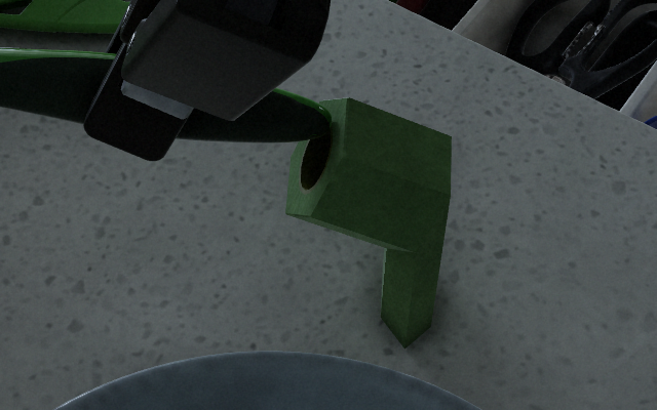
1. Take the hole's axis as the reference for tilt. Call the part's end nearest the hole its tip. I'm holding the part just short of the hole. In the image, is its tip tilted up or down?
Up
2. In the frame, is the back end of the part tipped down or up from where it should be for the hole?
down
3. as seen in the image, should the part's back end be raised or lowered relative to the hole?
it should be raised.
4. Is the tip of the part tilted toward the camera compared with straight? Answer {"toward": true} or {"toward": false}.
{"toward": true}
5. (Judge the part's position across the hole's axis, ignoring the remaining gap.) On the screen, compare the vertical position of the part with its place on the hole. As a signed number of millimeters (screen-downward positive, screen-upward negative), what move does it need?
+10 mm
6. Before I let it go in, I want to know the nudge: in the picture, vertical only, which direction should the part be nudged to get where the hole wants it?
Down
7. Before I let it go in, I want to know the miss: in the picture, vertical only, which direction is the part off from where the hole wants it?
Up
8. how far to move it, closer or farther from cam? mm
farther, 4 mm
